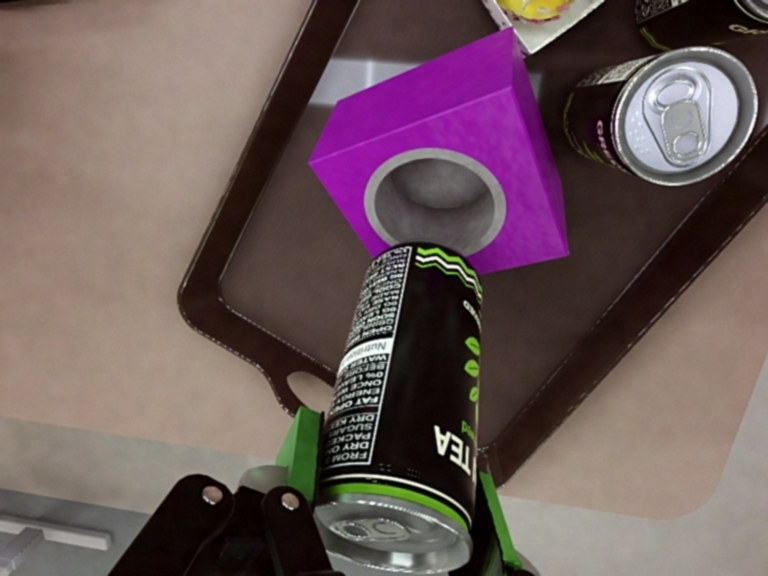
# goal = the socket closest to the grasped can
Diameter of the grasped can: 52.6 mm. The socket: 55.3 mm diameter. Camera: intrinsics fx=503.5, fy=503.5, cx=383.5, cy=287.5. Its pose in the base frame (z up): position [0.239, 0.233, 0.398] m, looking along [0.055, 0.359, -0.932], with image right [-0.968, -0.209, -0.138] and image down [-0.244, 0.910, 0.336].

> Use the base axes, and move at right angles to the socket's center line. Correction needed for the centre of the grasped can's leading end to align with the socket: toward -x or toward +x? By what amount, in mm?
+x, 2.3 mm

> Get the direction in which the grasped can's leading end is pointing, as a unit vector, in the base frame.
[0.05, -0.41, -0.91]

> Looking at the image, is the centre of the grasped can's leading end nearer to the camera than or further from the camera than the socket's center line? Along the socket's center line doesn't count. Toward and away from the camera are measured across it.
further

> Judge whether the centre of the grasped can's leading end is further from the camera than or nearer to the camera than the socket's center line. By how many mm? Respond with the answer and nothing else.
further, 21.0 mm

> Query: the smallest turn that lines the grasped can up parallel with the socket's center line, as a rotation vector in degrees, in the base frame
[-4, 0, 0]

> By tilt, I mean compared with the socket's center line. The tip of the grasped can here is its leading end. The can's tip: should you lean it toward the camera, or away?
toward

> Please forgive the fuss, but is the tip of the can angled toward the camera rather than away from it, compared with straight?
No
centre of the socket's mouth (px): [433, 210]
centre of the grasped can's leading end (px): [424, 273]
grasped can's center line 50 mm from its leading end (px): [411, 358]
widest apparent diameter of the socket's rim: 121 px
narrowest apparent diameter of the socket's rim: 95 px
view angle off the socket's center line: 39 degrees
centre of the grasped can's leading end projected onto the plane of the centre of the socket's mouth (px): [429, 243]
